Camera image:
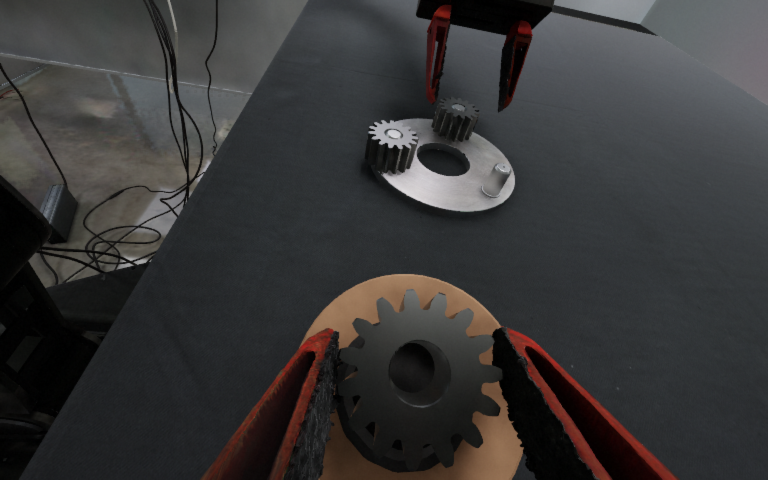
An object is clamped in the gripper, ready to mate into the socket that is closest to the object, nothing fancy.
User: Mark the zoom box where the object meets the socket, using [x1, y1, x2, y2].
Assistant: [240, 180, 540, 480]
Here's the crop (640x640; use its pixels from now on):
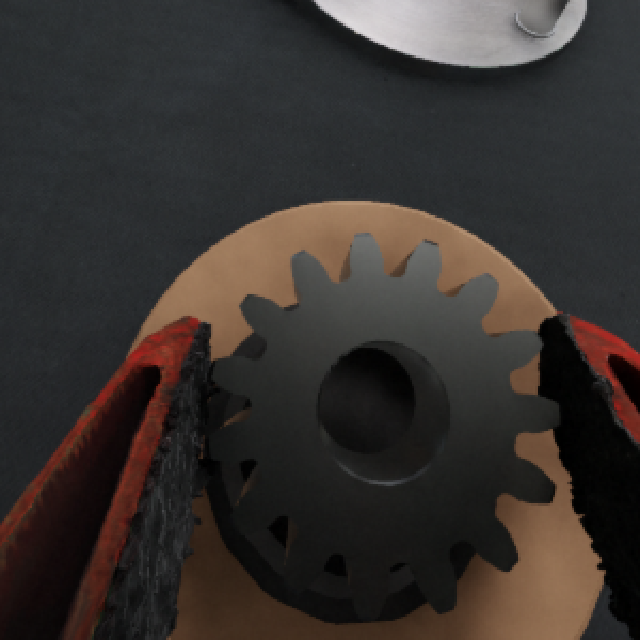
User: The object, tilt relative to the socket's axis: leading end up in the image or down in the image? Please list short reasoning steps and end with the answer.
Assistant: Leading end at (365, 398)
20 mm back along its center line: (379, 407)
If it were straight, that would be at (359, 396)
The difference has a component of 11.9 px down in the image
At about 8.61 px/mm, that's 11.9 / 8.61 = 1.4 mm
Its rear end leans asin(1.4 / 20) = 4° that way, so its leading end points up in the image
So: Up
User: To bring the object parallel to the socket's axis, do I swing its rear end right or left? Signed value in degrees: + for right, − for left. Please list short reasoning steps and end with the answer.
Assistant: Leading end at (365, 398)
20 mm back along its center line: (379, 407)
If it were straight, that would be at (359, 396)
The difference has a component of 19.5 px right
At about 7.99 px/mm, that's 19.5 / 7.99 = 2.4 mm
Its rear end leans asin(2.4 / 20) = 7° that way, so its leading end points left
So: -7
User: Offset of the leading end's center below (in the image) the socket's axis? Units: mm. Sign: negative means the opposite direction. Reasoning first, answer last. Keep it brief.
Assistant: Leading end at (365, 398), socket at (347, 444)
Gap along the axis ≈ 11.8 mm
Pushed straight in, it lands at (368, 400)
Its miss has a component of 44.3 px up in the image
Scale that way ≈ 6.52 px/mm
Offset = 44.3 / 6.52 = 6.8 mm
So: -6.8
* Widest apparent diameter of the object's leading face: 298 px
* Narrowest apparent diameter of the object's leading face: 274 px
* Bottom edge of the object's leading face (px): (369, 558)
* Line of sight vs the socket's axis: 4 degrees
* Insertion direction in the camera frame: [0.12, 0.39, 0.92]
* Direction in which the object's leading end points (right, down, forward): [0.00, 0.32, 0.95]
